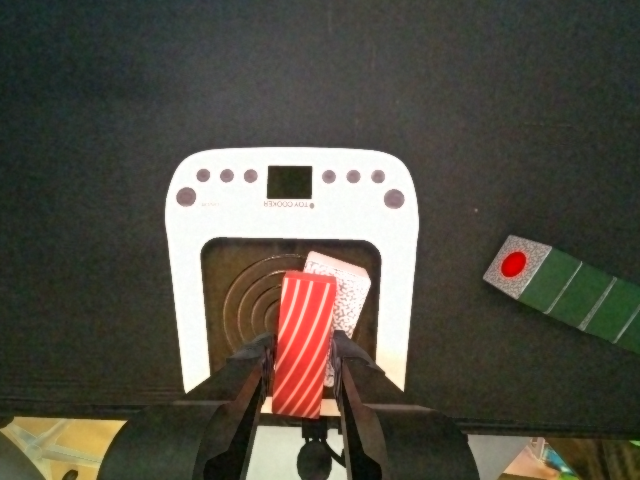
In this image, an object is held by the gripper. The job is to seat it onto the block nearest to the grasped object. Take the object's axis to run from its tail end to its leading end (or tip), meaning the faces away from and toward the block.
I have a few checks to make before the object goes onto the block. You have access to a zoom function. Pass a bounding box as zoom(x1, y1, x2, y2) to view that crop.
zoom(190, 210, 460, 480)
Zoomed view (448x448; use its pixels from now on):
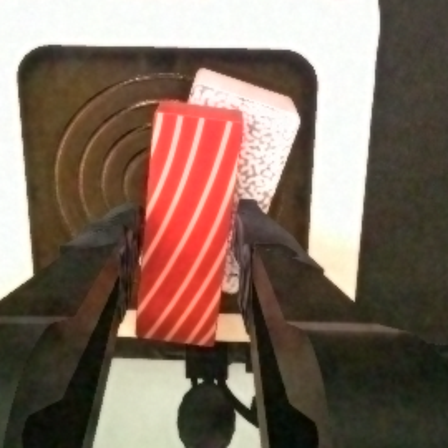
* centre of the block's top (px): [216, 194]
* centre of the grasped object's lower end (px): [189, 216]
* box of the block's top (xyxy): [135, 80, 304, 297]
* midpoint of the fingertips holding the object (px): [188, 212]
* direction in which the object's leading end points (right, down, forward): [0.04, -0.20, 0.98]
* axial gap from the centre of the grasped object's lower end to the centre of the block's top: 10.7 mm
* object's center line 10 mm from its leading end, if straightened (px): [186, 236]
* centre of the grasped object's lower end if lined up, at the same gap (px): [214, 212]
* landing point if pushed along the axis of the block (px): [192, 198]

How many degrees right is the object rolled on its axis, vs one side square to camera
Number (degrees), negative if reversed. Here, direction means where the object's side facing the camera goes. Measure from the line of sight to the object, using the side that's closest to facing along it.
-3

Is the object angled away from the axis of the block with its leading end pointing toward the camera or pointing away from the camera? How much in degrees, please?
0°

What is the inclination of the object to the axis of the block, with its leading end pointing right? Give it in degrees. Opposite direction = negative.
0

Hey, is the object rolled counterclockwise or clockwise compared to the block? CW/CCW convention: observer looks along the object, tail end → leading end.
counterclockwise

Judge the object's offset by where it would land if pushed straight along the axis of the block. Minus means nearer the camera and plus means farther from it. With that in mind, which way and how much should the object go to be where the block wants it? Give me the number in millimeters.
-2.5 mm

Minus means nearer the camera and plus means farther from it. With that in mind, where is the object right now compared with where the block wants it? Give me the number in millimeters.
+2.5 mm
